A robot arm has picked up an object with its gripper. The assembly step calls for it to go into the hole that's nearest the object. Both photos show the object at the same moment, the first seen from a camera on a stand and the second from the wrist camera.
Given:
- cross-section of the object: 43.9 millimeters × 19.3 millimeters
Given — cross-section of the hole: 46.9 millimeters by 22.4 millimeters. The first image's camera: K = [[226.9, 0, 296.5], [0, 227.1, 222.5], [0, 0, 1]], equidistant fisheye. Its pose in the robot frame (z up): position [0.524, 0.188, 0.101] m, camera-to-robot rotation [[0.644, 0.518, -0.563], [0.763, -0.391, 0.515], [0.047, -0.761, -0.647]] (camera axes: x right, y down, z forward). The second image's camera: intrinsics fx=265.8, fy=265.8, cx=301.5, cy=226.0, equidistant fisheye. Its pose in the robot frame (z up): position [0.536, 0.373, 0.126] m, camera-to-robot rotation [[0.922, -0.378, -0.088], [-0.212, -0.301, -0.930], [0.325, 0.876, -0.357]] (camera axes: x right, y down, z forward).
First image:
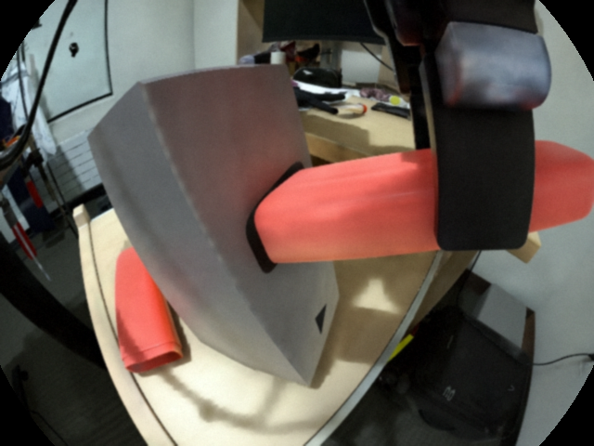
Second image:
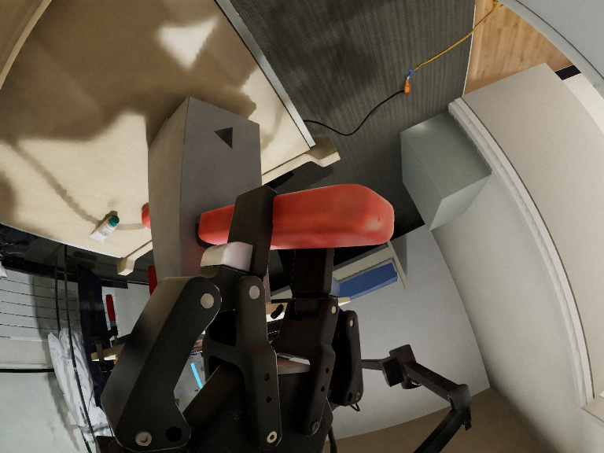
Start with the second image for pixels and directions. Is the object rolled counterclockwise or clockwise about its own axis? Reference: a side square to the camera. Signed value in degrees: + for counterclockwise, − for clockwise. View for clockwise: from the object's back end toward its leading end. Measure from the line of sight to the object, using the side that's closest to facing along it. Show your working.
Across its leading end, its midline runs from (226, 247) to (230, 217)
Square to the camera, that would run from (230, 247) to (227, 217)
So it's rolled about 17° clockwise
Final answer: -17
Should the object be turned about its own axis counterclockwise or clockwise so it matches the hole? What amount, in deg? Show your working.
Across its leading end, its midline runs from (226, 247) to (230, 217)
Matched to the hole, that would run from (228, 247) to (229, 217)
So it's rolled about 8° clockwise
Final answer: counterclockwise, 8°
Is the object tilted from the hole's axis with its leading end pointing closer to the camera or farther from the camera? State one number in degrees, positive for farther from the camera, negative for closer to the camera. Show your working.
Leading end at (228, 232)
50 mm back along its center line: (281, 225)
If it were straight, that would be at (284, 215)
The difference has a component of 5.3 px closer to the camera
At about 1.34 px/mm, that's 5.3 / 1.34 = 4.0 mm
Its back end leans asin(4.0 / 50) = 5° that way, so its leading end points farther from the camera
Final answer: +5
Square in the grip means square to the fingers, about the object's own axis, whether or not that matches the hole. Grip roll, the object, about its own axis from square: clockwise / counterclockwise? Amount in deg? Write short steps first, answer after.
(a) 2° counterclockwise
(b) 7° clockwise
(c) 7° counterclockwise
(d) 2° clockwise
Across its leading end, its midline runs from (226, 247) to (230, 217)
Square in the fingers, that would run from (225, 246) to (232, 218)
So it's rolled about 7° counterclockwise
Final answer: c
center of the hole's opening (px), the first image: (286, 209)
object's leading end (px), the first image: (291, 208)
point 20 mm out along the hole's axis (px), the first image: (343, 208)
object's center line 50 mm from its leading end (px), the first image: (444, 186)
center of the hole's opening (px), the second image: (227, 232)
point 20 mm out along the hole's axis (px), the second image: (245, 226)
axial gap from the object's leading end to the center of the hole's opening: 2.0 mm
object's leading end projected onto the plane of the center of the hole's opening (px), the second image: (227, 232)
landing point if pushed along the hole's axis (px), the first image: (286, 208)
